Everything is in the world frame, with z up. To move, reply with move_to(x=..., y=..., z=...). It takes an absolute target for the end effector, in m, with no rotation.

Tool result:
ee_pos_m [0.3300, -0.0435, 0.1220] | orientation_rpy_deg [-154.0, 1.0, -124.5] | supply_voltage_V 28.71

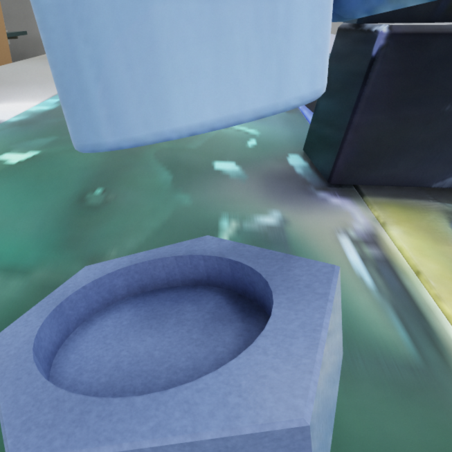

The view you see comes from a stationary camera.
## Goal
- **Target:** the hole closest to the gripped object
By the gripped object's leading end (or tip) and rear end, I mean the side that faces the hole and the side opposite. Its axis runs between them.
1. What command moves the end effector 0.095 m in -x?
move_to(x=0.2350, y=-0.0435, z=0.1220)
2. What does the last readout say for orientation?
[-154.0, 1.0, -124.5]
